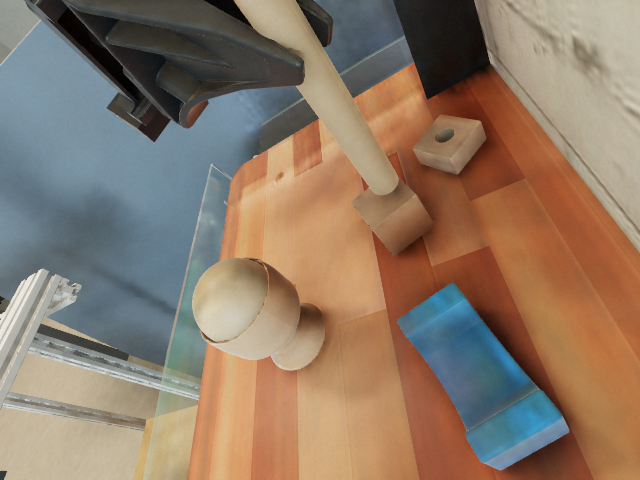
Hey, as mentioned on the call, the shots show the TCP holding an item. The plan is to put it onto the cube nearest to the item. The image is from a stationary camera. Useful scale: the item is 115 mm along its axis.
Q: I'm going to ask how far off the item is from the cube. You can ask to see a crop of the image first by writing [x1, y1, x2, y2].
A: [300, 60, 490, 250]
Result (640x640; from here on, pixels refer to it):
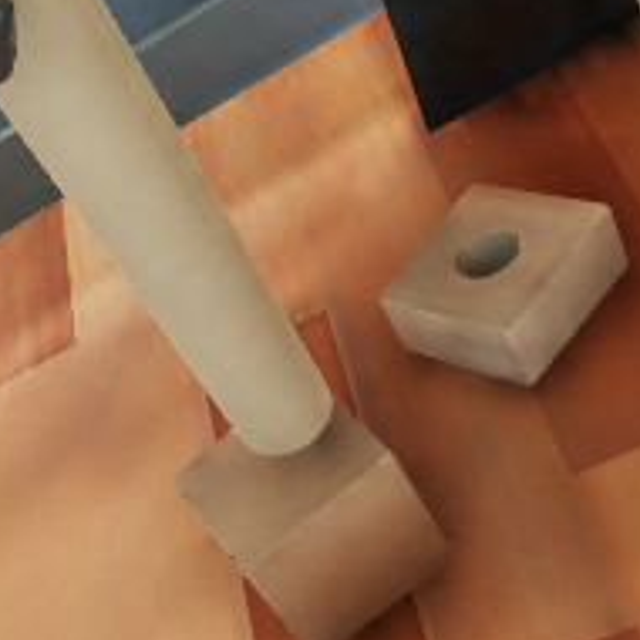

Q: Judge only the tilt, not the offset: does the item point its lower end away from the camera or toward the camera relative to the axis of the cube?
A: Away

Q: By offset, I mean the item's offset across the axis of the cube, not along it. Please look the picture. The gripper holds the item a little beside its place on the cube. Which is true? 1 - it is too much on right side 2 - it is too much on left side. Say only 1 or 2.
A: 1
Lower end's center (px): (285, 414)
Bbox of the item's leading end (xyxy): [239, 372, 333, 456]
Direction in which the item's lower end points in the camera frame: [0.47, 0.40, 0.79]
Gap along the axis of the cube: 0.0079 m
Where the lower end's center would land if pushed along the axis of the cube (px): (305, 444)
